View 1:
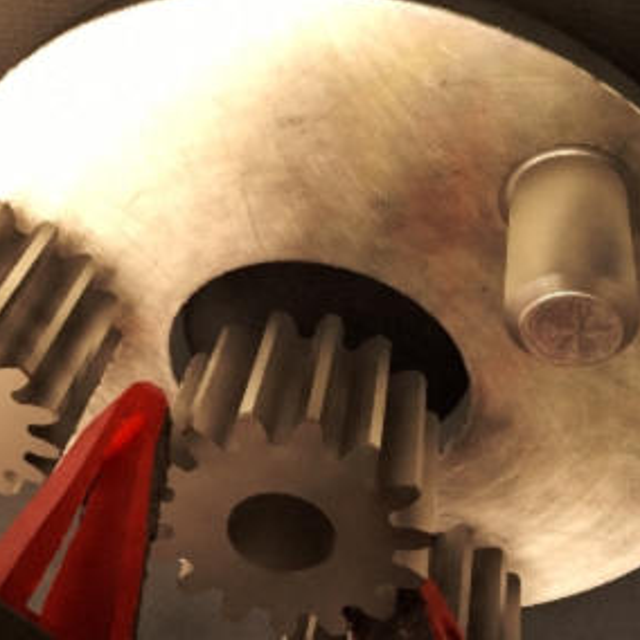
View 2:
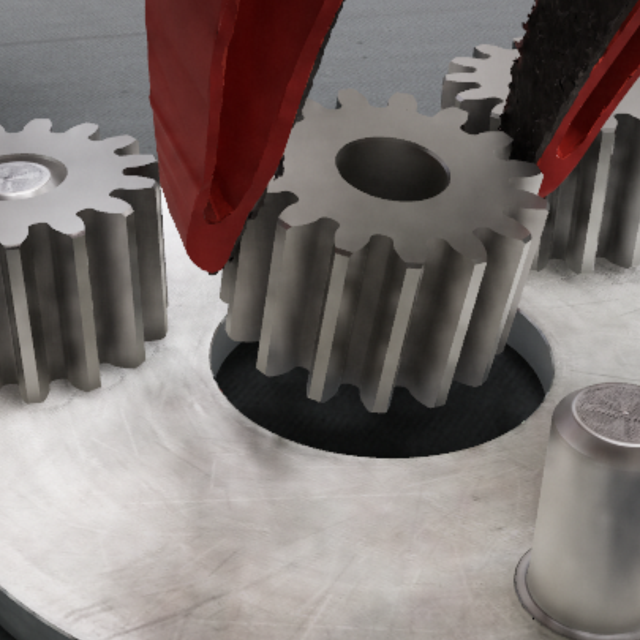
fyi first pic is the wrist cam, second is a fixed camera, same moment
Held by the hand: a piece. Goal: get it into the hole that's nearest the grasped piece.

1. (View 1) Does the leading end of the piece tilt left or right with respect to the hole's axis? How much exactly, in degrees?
Left, 2°
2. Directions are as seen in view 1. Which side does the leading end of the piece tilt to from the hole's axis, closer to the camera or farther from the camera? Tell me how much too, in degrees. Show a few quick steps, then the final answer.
If it were straight, the piece would be seen about 50° from end-on
It's seen about 40° from end-on
Its tail end leans 50 - 40 = 10° closer to the camera, so its leading end points farther from the camera
=> Farther, 10°
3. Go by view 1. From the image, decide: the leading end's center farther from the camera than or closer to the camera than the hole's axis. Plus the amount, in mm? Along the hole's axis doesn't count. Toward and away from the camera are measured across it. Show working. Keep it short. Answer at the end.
View 1: leading end at (307, 418), hole at (315, 380)
View 2: leading end at (361, 313), hole at (379, 350)
Let g be the gap along the axis, d the offset away from view 1's camera, and s the offset to the right in view 1
s ≈ 0.4 mm
In view 1 it looks 6.2 mm out along the axis: 0.74 g + 0.67 d = 6.2
In view 2 it looks -2.9 mm across the axis (right is positive): -0.84 d - 0.54 s = -2.9
Solving: g = 5.5 mm, d = 3.2 mm
=> Farther, 3.2 mm
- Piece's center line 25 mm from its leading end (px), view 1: (282, 531)
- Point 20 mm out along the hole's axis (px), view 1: (288, 477)
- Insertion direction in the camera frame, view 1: [0.22, -0.60, 0.77]
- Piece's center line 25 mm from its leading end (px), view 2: (392, 171)
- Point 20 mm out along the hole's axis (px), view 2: (385, 232)
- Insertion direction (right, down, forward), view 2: [0.02, 0.83, 0.56]
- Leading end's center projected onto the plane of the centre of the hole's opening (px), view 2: (360, 344)
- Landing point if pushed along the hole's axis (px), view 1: (313, 393)
